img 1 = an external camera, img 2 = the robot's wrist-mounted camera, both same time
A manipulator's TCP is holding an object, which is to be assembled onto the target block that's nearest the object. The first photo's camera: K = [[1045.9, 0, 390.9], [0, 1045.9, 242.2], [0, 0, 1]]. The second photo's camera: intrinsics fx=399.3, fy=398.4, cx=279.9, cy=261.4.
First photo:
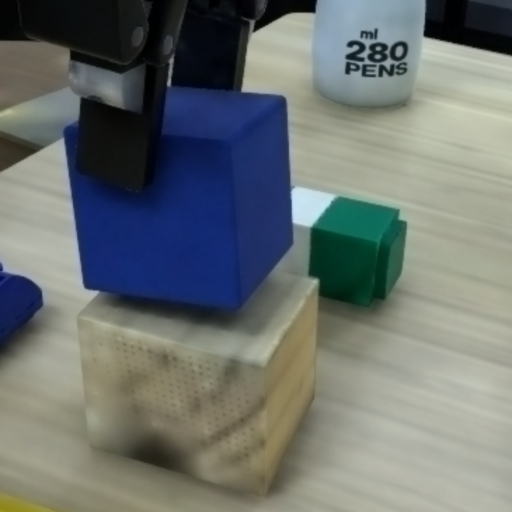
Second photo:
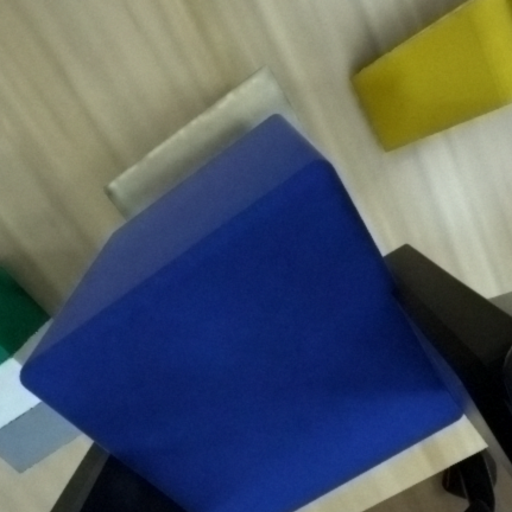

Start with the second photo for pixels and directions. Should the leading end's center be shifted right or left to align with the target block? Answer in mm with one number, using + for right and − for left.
0.2
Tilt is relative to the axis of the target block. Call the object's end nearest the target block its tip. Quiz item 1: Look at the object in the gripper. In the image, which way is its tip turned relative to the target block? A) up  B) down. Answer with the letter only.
A
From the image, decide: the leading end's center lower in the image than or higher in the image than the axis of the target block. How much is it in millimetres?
Lower, 6.5 mm
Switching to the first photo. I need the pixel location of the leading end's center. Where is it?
(193, 268)
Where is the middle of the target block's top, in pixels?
(204, 295)
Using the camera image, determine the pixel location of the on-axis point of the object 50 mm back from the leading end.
(180, 116)
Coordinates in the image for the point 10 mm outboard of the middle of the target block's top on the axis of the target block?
(204, 268)
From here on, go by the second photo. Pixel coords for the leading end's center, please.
(250, 255)
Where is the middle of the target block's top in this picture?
(249, 226)
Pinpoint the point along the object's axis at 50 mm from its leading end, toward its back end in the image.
(269, 389)
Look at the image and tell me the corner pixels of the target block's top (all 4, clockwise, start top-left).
(91, 179), (268, 61), (384, 266), (233, 360)
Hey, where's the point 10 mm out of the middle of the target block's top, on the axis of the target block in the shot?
(251, 234)
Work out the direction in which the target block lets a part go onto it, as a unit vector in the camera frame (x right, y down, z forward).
[-0.12, -0.30, 0.95]
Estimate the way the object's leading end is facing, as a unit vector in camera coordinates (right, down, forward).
[-0.13, -0.43, 0.90]
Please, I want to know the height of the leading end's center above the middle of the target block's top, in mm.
6.7 mm
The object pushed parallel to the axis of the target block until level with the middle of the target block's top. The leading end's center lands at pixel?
(249, 249)
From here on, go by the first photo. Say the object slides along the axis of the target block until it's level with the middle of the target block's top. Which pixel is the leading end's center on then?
(193, 286)
